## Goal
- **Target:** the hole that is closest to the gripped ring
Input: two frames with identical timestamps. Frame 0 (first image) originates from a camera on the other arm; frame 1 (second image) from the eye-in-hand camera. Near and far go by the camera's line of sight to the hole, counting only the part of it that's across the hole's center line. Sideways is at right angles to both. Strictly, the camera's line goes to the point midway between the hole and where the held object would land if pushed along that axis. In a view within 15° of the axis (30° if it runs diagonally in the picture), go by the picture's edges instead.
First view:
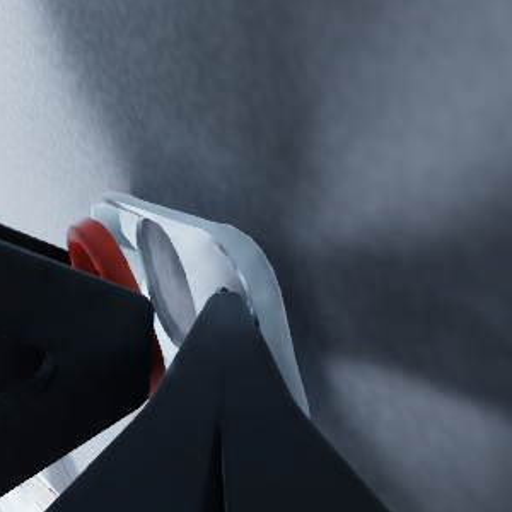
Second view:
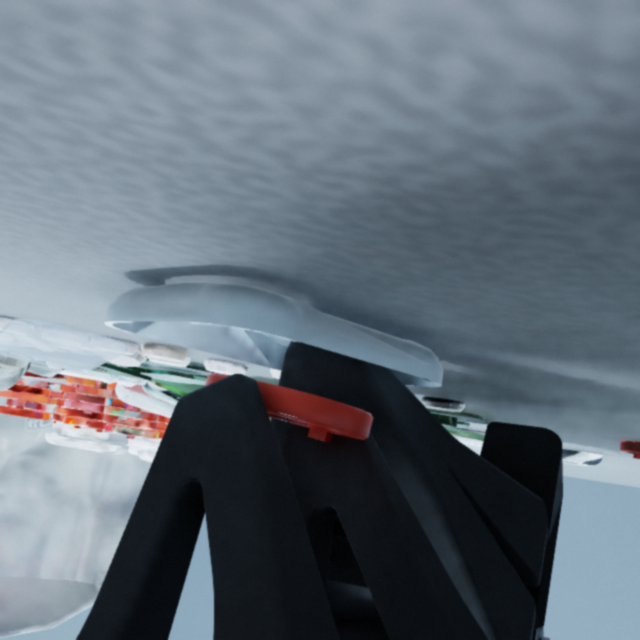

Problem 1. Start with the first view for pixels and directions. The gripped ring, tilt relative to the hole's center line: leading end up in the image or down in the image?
up
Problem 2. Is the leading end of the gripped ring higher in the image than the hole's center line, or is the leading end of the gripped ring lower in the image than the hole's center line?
higher
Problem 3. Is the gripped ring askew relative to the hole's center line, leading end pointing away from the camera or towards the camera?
towards
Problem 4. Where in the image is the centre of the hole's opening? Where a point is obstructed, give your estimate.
[176, 317]
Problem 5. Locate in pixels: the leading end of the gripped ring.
[126, 301]
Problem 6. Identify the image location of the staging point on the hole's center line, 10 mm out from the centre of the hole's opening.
[119, 346]
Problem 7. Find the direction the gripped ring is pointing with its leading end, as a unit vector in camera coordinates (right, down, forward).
[0.84, -0.33, 0.43]
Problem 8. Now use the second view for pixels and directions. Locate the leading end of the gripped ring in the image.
[289, 393]
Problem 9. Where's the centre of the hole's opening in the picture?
[282, 354]
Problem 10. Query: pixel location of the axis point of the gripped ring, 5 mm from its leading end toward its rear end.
[280, 424]
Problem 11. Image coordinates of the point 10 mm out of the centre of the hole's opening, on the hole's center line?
[272, 415]
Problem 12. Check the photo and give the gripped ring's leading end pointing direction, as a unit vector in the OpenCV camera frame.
[0.26, -0.95, 0.16]
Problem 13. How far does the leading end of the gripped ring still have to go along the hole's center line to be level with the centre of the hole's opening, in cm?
0.64 cm
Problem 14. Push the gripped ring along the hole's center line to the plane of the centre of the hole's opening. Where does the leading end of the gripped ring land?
[295, 353]
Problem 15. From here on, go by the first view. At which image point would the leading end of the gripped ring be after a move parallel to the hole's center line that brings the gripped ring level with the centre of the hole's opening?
[162, 284]
